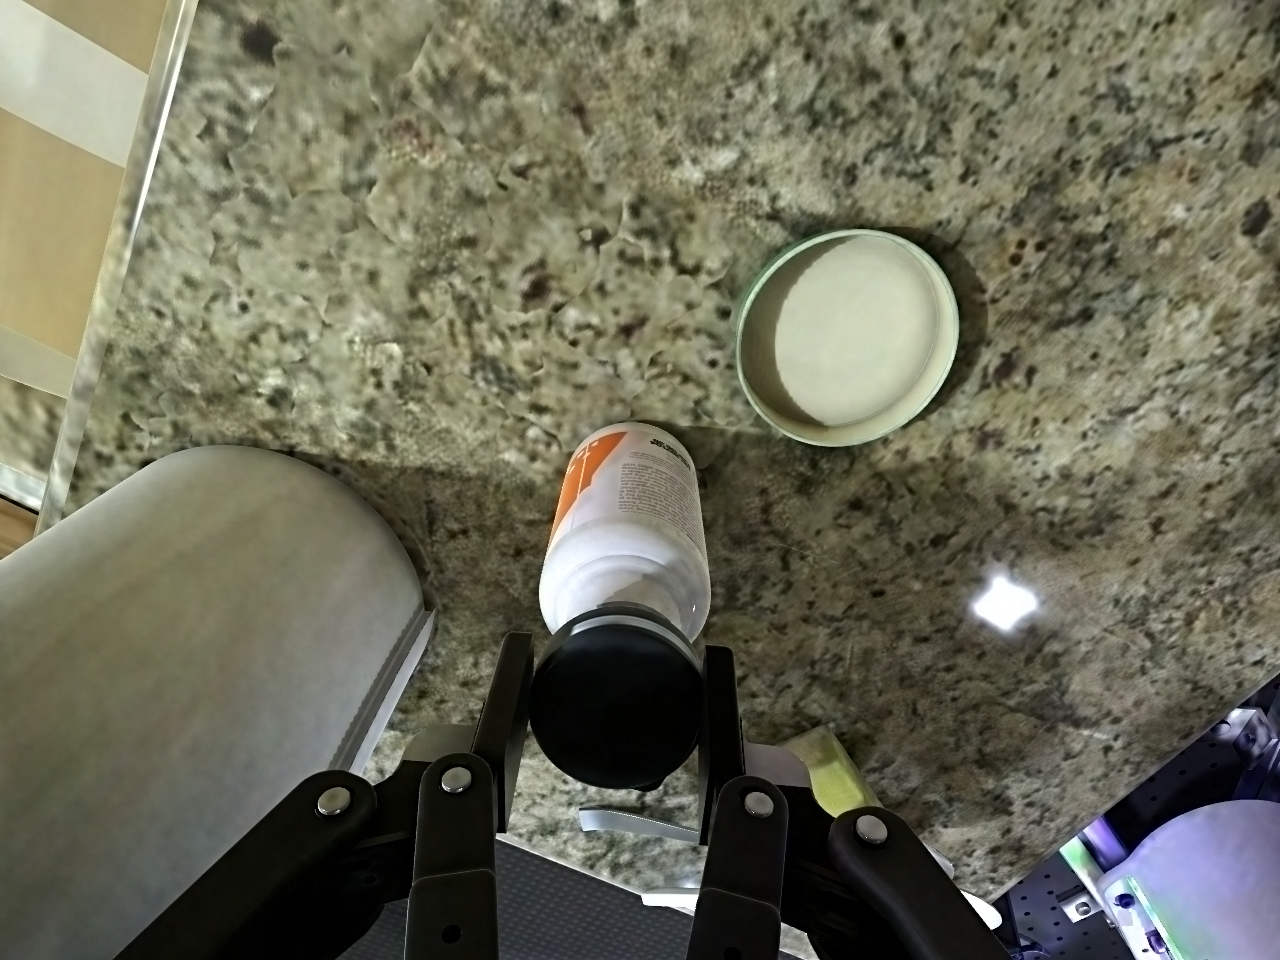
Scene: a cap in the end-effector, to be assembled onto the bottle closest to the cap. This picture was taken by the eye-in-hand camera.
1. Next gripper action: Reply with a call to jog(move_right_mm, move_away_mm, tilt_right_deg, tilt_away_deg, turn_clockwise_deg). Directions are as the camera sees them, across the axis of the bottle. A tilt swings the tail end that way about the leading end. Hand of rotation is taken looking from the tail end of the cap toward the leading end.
jog(0.2, 3.6, 0, 12, 0)
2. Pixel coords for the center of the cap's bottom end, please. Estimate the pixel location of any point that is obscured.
(619, 682)
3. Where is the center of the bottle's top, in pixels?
(621, 650)
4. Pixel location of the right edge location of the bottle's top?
(682, 654)
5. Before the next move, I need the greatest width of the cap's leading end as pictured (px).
167 px
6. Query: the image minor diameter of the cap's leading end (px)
150 px
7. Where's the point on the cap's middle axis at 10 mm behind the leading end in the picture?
(617, 705)
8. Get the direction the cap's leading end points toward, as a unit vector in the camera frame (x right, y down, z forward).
[0.01, -0.24, 0.97]
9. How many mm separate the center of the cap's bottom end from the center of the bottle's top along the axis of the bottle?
16 mm
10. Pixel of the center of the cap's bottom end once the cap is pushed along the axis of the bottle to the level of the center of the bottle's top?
(621, 639)
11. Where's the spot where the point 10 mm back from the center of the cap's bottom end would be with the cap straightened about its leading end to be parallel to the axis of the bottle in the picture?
(617, 712)
